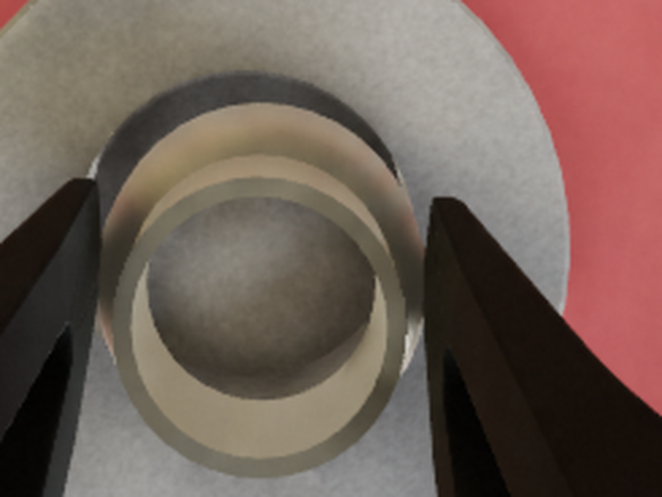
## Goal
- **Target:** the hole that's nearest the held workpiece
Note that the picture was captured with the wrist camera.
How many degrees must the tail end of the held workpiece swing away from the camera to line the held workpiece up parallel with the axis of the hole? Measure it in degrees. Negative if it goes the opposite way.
0
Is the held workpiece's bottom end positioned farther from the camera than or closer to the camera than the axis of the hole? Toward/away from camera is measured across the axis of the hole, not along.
Farther
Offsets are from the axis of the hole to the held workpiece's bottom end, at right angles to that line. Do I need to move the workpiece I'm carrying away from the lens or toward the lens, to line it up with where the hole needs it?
I need to move it toward the lens.
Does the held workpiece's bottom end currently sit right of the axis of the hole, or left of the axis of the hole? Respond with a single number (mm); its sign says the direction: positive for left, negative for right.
-2
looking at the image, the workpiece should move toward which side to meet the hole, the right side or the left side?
the left side
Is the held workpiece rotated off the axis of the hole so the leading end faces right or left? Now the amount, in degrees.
Right, 1°
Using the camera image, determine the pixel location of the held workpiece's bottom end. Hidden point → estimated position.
(261, 262)
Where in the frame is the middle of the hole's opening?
(244, 243)
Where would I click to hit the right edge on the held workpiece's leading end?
(420, 270)
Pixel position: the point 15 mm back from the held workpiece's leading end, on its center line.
(259, 314)
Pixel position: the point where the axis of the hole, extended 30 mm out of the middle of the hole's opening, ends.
(237, 352)
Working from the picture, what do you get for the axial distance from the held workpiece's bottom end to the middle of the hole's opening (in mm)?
5 mm
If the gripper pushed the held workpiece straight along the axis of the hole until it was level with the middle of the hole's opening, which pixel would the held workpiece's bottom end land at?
(261, 248)
